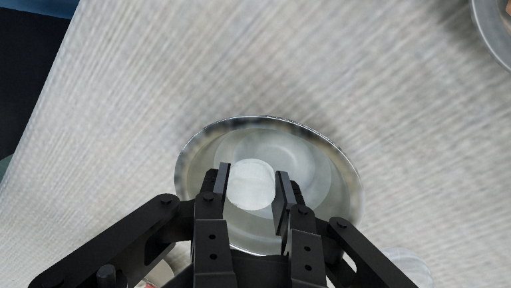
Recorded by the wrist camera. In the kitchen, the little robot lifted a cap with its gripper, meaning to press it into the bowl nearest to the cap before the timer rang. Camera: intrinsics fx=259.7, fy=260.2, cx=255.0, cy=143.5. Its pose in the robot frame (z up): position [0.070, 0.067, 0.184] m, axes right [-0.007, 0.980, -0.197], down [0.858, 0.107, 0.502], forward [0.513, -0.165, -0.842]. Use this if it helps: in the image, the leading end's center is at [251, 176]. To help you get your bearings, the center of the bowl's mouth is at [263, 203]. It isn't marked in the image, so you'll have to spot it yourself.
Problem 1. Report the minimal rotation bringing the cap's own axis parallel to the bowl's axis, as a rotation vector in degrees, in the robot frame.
[9, -6, 0]
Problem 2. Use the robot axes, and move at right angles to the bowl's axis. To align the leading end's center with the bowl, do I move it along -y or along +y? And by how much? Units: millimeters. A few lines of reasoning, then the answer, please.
Move right ≈ 12.6 mm, along [0.20, 0.98, 0.00]
Move to the far side ≈ 23.4 mm, along [0.98, -0.20, 0.00]
y: 12.6 × 0.98 + 23.4 × -0.2 = 7.7 mm
=> +y, 7.7 mm
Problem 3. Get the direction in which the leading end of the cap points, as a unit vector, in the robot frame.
[-0.10, -0.16, -0.98]
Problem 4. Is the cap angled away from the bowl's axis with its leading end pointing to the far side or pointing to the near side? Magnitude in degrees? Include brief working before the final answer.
Leading end at [251, 176]
10 mm back along its center line: [250, 187]
If it were straight, that would be at [248, 186]
The difference has a component of 0.8 px to the far side
At about 1.21 px/mm, that's 0.8 / 1.21 = 0.7 mm
Its back end leans asin(0.7 / 10) = 4° that way, so its leading end points to the near side
=> near side, 4 deg
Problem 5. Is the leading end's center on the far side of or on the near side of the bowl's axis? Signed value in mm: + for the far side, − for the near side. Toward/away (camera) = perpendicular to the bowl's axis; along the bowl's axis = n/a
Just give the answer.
-23.4
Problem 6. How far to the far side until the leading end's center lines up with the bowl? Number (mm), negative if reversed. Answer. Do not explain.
+23.4
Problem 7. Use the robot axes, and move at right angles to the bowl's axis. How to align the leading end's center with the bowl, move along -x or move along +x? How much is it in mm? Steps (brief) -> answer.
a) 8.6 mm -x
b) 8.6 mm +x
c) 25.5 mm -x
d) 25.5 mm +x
Move right ≈ 12.6 mm, along [0.20, 0.98, 0.00]
Move to the far side ≈ 23.4 mm, along [0.98, -0.20, 0.00]
x: 12.6 × 0.2 + 23.4 × 0.98 = 25.5 mm
=> d
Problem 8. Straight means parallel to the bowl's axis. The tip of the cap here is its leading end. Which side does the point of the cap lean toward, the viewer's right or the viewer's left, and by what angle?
The viewer's left, 10°
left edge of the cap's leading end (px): [228, 172]
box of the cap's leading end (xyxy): [228, 158, 274, 192]
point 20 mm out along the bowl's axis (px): [257, 224]
